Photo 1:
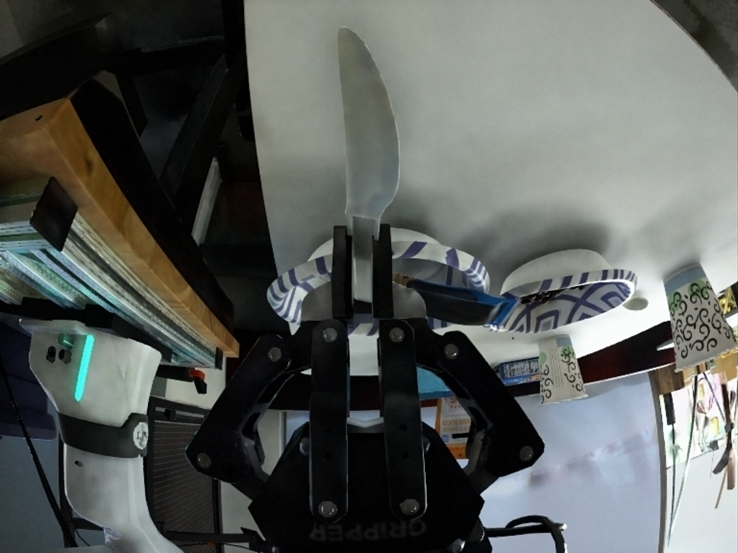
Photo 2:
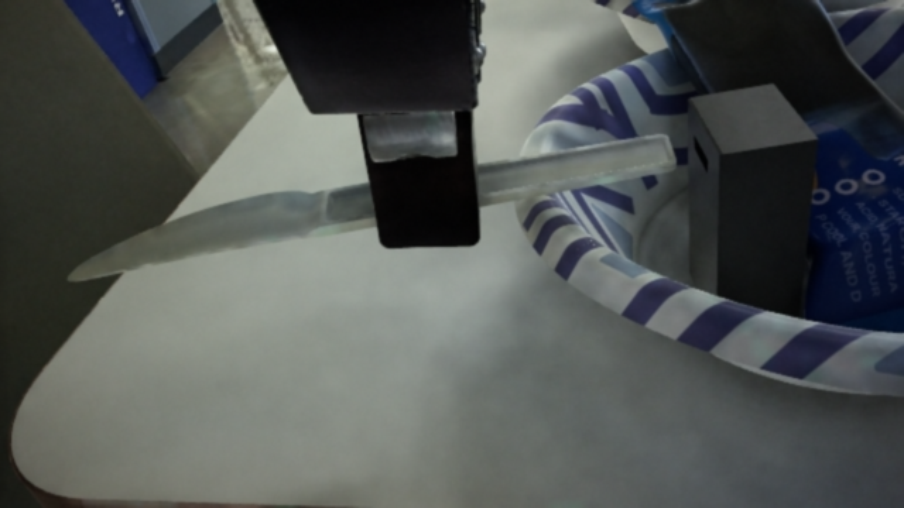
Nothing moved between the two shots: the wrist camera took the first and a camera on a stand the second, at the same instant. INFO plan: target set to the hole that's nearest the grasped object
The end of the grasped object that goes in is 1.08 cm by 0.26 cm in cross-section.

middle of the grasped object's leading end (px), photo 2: [672, 151]
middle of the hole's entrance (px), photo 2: [700, 154]
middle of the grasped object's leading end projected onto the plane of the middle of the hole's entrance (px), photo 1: [364, 303]
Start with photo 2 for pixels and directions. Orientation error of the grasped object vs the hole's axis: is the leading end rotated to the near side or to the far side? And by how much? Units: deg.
near side, 1°
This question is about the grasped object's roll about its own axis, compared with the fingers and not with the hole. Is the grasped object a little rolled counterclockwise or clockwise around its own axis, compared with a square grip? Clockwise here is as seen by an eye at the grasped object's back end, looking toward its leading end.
clockwise
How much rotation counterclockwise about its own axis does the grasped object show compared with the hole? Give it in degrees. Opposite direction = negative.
-12
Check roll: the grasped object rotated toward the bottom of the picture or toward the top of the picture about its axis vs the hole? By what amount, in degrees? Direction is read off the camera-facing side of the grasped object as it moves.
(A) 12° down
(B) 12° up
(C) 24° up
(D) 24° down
A
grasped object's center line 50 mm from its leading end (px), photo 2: [443, 194]
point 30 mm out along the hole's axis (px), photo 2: [559, 176]
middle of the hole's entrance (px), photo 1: [363, 300]
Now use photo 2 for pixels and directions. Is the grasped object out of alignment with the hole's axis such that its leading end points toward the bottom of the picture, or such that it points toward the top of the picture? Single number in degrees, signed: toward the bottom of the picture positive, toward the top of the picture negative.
-1
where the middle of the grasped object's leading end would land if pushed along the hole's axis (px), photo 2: [700, 147]
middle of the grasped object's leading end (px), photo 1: [364, 299]
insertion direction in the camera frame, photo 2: [0.98, -0.15, -0.12]
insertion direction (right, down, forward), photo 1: [0.00, 0.43, 0.90]
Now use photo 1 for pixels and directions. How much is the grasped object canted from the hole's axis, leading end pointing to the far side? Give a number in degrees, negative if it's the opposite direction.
-2
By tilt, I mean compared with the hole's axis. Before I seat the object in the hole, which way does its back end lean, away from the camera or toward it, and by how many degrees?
Away from the camera, by 2 degrees.
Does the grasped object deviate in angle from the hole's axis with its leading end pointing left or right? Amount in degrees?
left, 1°
